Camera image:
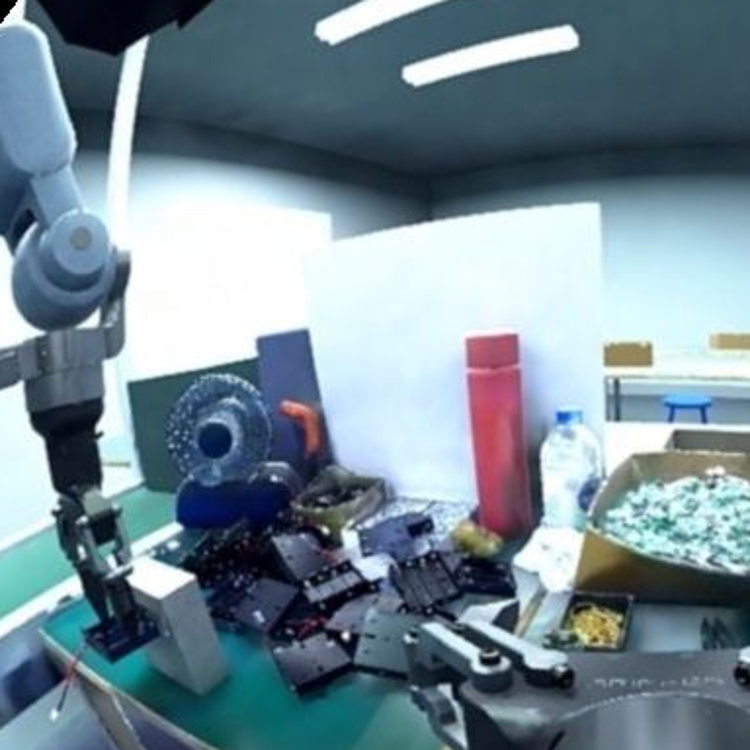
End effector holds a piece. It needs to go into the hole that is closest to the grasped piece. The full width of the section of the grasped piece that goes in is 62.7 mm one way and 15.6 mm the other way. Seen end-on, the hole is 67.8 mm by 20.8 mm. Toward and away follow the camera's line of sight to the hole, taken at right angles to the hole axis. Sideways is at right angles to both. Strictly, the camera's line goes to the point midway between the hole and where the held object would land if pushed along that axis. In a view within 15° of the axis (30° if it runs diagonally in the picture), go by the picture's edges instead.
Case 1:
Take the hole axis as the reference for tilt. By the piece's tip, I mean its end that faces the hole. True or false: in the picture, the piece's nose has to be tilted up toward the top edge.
True

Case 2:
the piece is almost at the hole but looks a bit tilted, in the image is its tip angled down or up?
its tip is angled down.

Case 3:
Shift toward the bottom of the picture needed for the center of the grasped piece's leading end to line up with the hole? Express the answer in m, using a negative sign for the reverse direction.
+0.0006

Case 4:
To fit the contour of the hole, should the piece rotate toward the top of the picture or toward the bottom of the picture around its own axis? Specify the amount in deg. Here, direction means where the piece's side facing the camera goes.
up, 1 degree

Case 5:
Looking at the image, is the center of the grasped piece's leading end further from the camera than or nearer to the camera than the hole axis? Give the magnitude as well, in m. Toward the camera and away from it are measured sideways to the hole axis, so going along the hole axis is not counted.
Can't tell exactly from this view: somewhere between 0.0220 m nearer and 0.0050 m further. I'd look again from closer, or from another side.

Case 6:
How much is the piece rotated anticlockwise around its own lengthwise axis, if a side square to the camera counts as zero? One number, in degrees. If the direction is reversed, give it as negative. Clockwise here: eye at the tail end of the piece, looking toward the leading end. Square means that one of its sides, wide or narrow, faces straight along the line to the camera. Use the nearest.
-25

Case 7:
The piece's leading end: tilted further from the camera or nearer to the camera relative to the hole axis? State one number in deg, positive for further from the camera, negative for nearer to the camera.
+2

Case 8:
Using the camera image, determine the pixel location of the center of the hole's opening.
[147, 616]

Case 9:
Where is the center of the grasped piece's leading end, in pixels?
[143, 618]

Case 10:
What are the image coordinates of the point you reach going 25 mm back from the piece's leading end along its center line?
[122, 629]

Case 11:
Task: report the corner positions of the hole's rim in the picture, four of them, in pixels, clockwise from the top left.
[129, 598], [160, 614], [168, 635], [137, 617]

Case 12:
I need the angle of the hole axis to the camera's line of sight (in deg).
72 degrees

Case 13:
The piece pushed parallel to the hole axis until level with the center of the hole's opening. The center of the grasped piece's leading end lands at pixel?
[148, 615]
